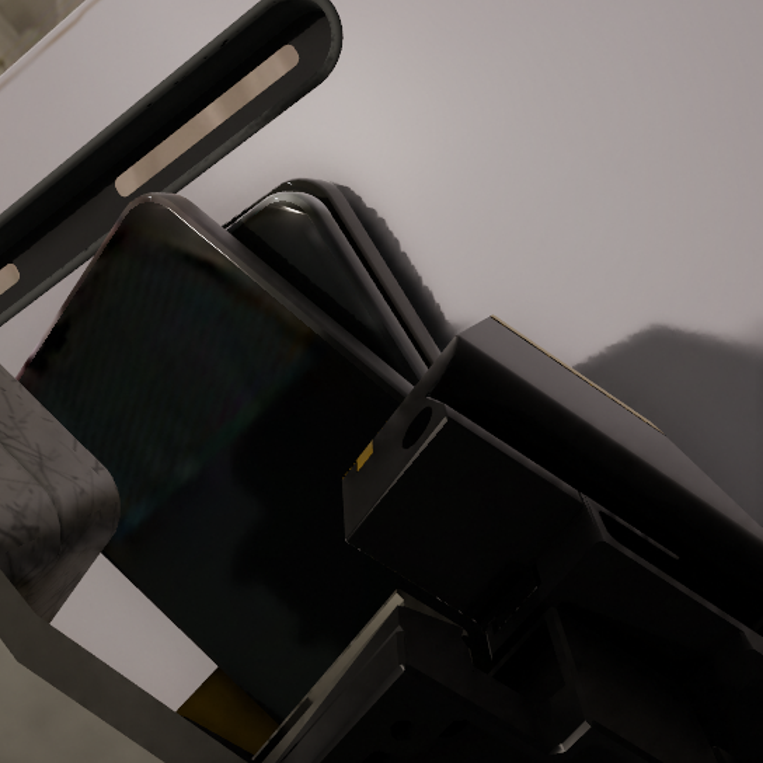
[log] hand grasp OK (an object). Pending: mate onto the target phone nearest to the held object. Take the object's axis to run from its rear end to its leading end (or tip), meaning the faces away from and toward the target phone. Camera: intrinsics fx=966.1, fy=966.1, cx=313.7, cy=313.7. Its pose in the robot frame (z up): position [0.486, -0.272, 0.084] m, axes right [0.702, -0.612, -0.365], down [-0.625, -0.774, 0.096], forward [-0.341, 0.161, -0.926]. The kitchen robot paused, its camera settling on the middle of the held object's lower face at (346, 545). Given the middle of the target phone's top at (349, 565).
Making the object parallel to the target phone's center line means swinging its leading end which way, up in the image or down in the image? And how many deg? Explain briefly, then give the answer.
Leading end at (346, 545)
10 mm back along its center line: (330, 562)
If it were straight, that would be at (329, 562)
The difference has a component of 0.1 px down in the image
At about 4.9 px/mm, that's 0.1 / 4.9 = 0.0 mm
Its rear end leans asin(0.0 / 10) = 0° that way
=> 0°

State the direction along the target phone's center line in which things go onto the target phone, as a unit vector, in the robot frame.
[0.00, 0.00, -1.00]

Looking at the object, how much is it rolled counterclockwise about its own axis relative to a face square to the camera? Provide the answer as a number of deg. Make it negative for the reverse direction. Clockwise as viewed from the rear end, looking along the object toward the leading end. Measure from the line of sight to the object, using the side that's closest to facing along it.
+5

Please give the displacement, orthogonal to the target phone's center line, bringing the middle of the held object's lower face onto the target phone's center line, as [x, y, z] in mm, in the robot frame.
[-3.8, -3.8, 0.0]

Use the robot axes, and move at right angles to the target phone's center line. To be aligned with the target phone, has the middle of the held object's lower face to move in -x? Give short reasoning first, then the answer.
Move right ≈ -0.3 mm, along [0.75, -0.66, 0.00]
Move down in the image ≈ 5.4 mm, along [-0.66, -0.75, 0.00]
x: -0.3 × 0.75 + 5.4 × -0.66 = -3.8 mm
=> Yes

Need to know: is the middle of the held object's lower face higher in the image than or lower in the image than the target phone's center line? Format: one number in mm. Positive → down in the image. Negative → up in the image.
-5.4

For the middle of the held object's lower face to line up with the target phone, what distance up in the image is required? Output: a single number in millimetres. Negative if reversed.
-5.4

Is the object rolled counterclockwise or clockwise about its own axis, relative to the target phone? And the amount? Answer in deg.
Counterclockwise, 19°

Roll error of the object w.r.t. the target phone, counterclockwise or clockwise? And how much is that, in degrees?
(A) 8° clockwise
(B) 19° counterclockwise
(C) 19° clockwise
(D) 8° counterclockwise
B

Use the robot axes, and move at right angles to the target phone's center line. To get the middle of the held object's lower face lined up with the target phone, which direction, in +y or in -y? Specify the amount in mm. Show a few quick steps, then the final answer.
Move right ≈ -0.3 mm, along [0.75, -0.66, 0.00]
Move down in the image ≈ 5.4 mm, along [-0.66, -0.75, 0.00]
y: -0.3 × -0.66 + 5.4 × -0.75 = -3.9 mm
=> -y, 3.9 mm

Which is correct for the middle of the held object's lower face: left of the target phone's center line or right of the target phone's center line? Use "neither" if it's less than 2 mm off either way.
neither

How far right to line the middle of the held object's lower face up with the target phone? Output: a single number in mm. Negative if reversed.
-0.3

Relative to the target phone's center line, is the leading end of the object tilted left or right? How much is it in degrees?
Left, 1°

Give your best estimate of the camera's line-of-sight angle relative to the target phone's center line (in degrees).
28°

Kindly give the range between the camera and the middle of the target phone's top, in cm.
21.1 cm

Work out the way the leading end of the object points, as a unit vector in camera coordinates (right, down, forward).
[0.35, -0.10, 0.93]

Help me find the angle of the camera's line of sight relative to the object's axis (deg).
27°

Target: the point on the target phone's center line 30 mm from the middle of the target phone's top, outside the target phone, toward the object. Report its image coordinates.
(295, 620)

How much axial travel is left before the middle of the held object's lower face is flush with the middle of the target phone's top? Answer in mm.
3.3 mm

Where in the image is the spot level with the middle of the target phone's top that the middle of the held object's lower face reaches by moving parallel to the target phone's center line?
(351, 540)
